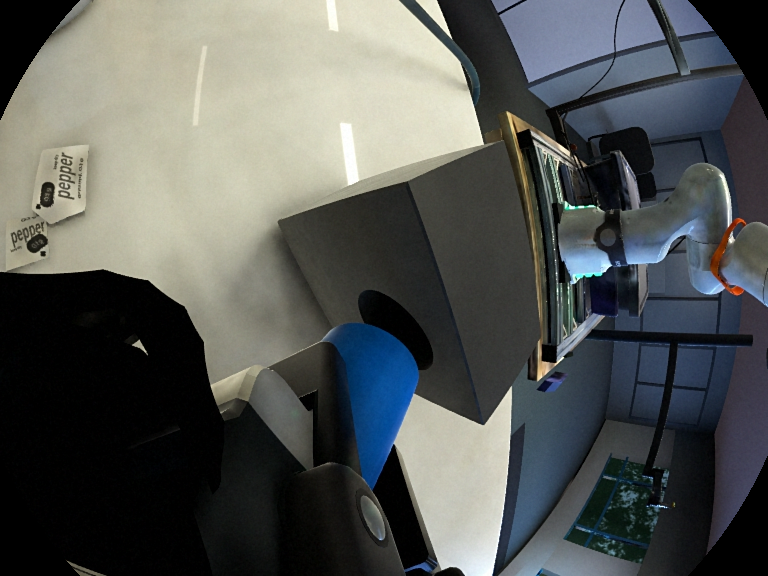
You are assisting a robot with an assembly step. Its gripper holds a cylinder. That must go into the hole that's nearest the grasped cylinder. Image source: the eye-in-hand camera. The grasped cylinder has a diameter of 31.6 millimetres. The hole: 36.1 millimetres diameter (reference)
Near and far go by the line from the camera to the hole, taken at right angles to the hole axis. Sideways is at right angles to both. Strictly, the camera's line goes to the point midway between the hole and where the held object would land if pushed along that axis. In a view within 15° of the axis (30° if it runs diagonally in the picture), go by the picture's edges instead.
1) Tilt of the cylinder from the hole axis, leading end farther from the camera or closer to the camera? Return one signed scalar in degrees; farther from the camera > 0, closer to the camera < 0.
26
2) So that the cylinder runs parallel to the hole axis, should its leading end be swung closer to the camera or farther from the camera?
closer
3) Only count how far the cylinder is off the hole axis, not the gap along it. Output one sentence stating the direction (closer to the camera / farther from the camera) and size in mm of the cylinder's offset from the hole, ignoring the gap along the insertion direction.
The cylinder is 8.8 mm closer to the camera.
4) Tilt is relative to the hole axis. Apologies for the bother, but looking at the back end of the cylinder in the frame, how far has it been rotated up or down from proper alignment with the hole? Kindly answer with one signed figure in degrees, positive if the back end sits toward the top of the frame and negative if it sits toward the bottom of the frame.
-12°
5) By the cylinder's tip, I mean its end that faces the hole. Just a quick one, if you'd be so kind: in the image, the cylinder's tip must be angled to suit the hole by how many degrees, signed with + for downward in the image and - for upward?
+12°
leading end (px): (369, 363)
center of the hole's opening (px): (393, 332)
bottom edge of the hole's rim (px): (427, 369)
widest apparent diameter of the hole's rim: 101 px
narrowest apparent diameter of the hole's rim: 43 px
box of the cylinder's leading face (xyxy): [324, 321, 419, 398]
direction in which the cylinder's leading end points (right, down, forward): [0.35, -0.45, 0.82]
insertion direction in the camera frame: [0.69, -0.53, 0.49]
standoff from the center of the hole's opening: 17.2 mm
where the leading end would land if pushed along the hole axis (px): (406, 330)
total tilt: 28°
